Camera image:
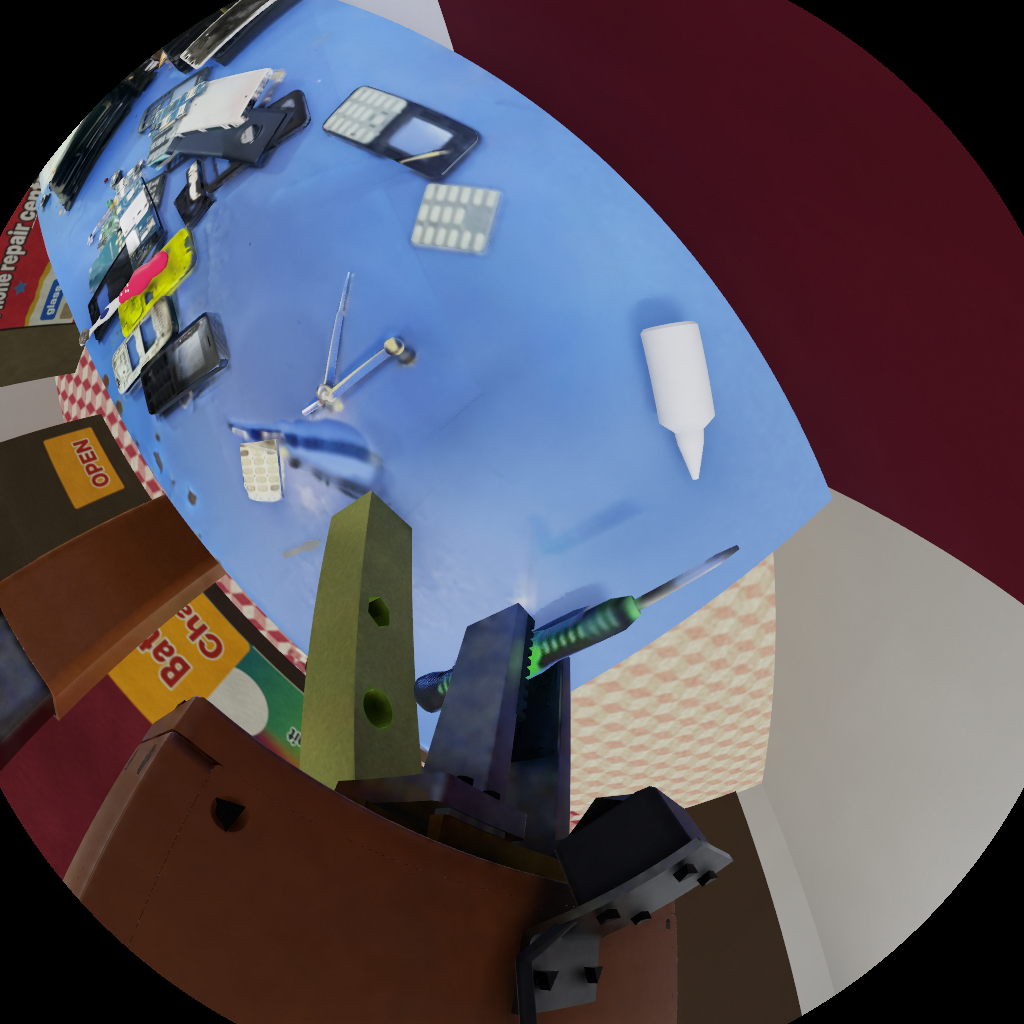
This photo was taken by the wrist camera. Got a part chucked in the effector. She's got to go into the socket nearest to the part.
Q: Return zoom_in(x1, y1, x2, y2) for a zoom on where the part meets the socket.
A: zoom_in(340, 630, 470, 760)
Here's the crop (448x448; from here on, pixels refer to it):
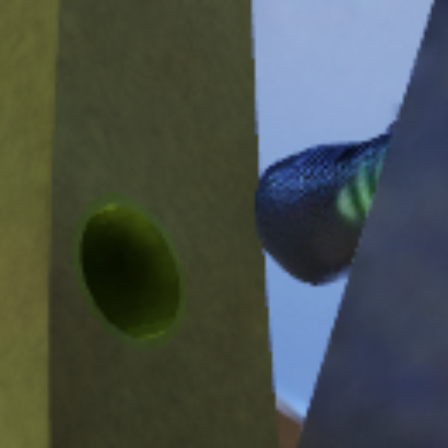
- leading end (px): (288, 227)
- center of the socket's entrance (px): (131, 271)
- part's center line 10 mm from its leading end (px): (348, 206)
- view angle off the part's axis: 48 deg
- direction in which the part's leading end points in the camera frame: [-0.81, 0.50, 0.32]
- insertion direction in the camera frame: [-0.86, 0.45, 0.21]

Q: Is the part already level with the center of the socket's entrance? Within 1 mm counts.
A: no
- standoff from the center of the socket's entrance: 23.3 mm
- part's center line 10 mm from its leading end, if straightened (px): (355, 205)
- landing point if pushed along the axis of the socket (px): (147, 271)

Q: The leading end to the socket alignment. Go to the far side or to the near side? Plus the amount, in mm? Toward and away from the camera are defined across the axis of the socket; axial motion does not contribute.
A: near side, 2.9 mm

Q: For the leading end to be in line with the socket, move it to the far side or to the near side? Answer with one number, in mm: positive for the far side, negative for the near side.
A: -2.9

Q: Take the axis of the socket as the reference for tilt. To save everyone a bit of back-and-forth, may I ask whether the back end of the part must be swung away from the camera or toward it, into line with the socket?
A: Away

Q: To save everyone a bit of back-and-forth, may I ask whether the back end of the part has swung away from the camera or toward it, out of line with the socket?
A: Toward
